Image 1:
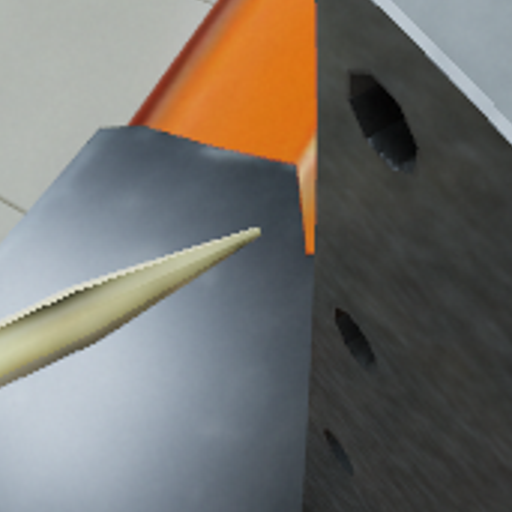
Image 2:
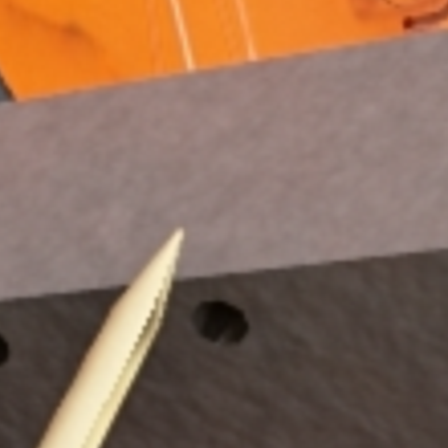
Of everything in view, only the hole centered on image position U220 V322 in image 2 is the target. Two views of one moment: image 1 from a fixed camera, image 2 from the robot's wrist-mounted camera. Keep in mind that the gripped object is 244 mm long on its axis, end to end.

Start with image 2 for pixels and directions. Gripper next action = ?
Swing the gripped object's back end 4.4 degrees to the far side, pivoting on its leading end. Shift the gripped object 8 mm right and 10 mm to the far side. Then guide it straight in.
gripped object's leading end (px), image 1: [259, 231]
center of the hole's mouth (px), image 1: [356, 342]
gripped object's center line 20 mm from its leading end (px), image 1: [39, 335]
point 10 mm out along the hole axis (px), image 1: [247, 408]
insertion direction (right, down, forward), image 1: [0.87, -0.50, 0.01]
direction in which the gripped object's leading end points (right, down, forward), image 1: [0.90, -0.43, 0.01]
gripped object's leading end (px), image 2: [179, 232]
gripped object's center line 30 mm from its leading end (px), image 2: [88, 408]
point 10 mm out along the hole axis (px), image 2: [193, 384]
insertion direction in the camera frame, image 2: [0.34, -0.66, 0.67]
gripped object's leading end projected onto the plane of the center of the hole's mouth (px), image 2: [182, 226]
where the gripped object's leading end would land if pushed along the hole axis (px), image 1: [269, 225]
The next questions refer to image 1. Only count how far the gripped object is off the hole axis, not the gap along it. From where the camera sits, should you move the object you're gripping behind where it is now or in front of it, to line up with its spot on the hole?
In front
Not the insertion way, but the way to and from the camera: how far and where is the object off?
5 mm too far from the camera
